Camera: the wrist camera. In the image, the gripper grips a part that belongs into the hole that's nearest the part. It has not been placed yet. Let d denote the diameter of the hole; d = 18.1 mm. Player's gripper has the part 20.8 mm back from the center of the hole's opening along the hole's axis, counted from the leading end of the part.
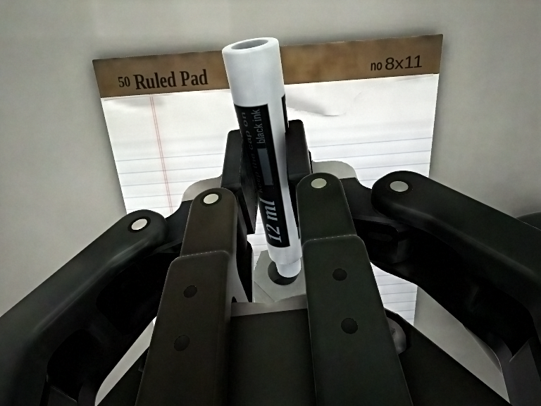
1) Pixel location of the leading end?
(289, 267)
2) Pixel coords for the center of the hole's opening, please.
(283, 270)
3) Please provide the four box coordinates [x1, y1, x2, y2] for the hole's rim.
[267, 257, 298, 285]
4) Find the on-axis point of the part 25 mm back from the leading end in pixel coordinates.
(282, 232)
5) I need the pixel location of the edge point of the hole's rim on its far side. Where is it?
(283, 257)
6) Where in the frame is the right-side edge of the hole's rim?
(298, 271)
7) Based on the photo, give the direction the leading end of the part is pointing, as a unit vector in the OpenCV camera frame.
[0.15, 0.78, 0.61]
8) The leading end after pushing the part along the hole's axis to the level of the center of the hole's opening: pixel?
(288, 286)
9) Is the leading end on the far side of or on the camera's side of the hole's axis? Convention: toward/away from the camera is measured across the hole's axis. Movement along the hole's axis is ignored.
camera's side
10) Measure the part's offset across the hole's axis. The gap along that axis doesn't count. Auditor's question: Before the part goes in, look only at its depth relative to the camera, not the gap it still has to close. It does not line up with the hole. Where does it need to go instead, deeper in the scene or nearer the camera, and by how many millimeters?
Deeper in the scene, 9.5 mm
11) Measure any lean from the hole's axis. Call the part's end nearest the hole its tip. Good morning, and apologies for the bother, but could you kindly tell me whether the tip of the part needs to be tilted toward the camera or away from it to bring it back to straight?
Away
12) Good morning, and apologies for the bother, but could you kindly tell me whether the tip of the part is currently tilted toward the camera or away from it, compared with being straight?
Toward
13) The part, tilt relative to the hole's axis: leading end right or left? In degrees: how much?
7.3 degrees right
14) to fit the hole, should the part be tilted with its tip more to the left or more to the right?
left
